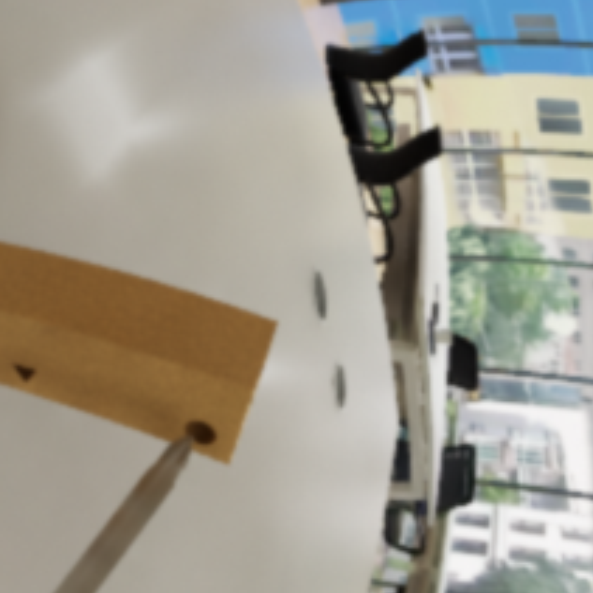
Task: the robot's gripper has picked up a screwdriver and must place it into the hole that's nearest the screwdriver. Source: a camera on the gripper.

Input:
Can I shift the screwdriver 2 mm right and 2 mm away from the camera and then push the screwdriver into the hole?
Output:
Not yet. Tilt the screwdriver's back end 11° right and 8° towards the camera, pivoting on its leading end. Then make that move, and slide it straight in.

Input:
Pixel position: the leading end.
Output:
(190, 437)

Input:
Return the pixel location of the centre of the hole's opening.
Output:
(200, 432)

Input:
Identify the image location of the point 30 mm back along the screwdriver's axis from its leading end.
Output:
(114, 540)

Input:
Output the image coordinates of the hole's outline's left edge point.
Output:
(184, 425)

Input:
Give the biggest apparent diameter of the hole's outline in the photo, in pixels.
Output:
34 px

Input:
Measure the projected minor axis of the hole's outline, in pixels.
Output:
22 px

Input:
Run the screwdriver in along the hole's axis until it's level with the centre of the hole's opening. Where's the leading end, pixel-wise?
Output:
(196, 424)

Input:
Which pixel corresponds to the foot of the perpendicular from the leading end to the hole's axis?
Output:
(194, 445)
